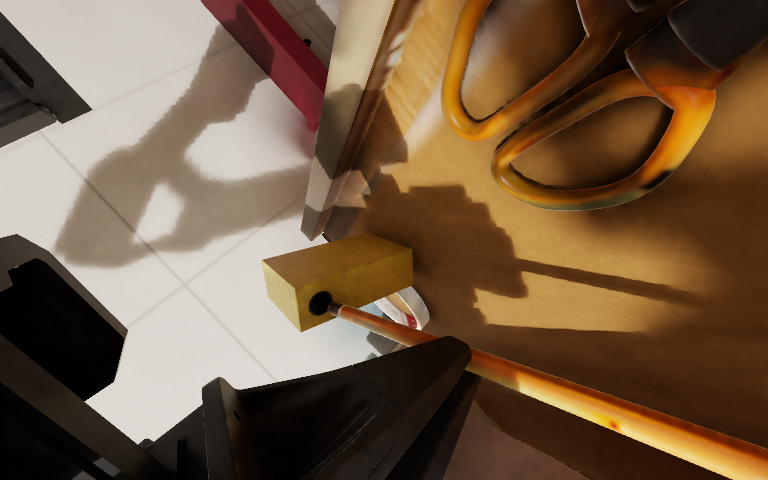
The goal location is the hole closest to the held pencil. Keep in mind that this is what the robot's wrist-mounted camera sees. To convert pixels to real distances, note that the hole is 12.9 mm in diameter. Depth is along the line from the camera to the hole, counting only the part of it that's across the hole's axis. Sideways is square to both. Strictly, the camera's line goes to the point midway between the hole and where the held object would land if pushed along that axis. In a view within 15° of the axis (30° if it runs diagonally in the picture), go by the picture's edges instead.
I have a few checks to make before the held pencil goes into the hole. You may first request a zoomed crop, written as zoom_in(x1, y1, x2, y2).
zoom_in(280, 260, 380, 360)
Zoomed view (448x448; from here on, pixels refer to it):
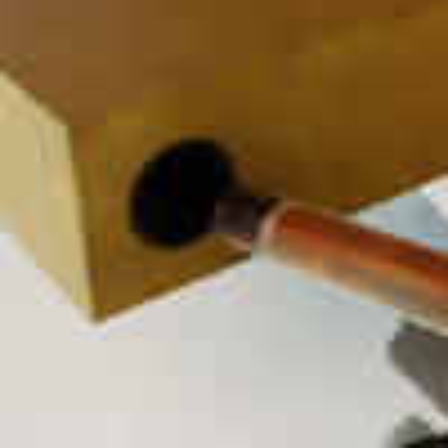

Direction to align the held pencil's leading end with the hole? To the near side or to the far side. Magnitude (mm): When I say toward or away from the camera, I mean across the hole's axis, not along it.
6 mm to the near side

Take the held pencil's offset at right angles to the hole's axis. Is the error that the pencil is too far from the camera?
Yes

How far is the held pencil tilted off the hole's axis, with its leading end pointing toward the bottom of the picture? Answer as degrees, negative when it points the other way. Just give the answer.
+10

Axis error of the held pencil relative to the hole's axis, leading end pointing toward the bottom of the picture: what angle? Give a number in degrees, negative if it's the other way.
+10
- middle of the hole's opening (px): (183, 194)
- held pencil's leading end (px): (232, 211)
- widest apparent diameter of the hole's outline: 109 px
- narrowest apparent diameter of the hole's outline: 82 px
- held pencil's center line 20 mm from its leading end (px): (325, 246)
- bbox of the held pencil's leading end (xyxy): [206, 182, 256, 240]
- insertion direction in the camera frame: [-0.62, -0.23, 0.75]
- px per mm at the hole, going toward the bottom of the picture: 8.4
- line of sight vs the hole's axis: 37 deg
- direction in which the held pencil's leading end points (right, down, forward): [-0.66, -0.04, 0.75]
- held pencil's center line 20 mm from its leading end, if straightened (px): (318, 281)
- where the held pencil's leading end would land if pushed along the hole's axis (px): (221, 203)
